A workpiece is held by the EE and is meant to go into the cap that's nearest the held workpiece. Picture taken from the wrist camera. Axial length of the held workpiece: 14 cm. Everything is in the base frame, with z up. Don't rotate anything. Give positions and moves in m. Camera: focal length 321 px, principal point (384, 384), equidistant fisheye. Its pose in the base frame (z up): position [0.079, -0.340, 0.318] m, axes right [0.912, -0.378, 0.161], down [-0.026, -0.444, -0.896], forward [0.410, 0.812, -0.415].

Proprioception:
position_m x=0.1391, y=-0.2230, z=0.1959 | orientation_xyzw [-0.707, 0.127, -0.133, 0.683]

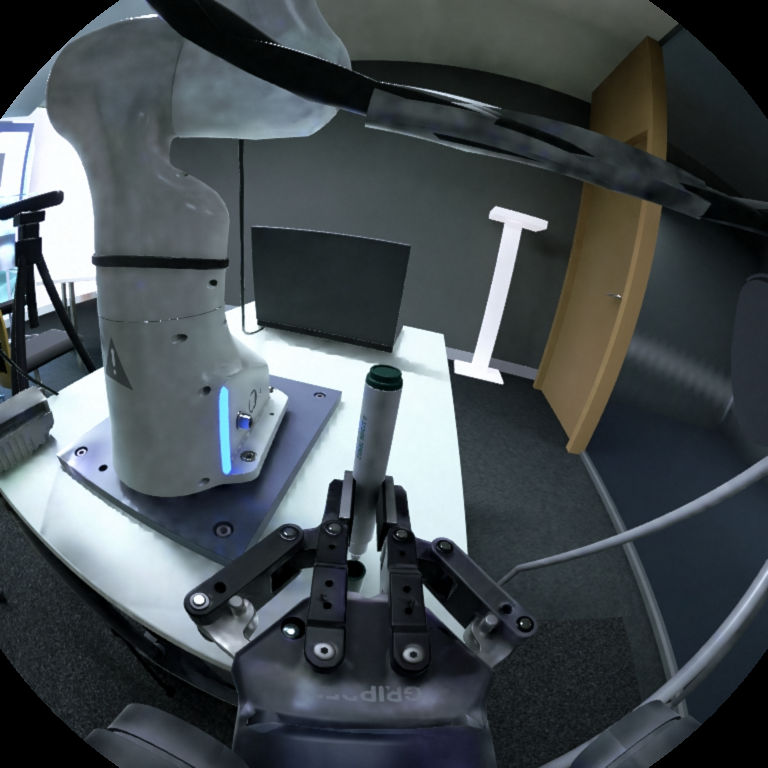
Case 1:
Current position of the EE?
x=0.1391, y=-0.2230, z=0.1959

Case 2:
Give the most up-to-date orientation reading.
[-0.707, 0.127, -0.133, 0.683]

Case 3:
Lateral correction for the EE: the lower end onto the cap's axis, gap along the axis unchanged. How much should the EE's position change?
x=-0.0026, y=-0.0055, z=0.0000

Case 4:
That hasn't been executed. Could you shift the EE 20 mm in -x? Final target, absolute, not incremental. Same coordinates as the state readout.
x=0.1191, y=-0.2230, z=0.1959
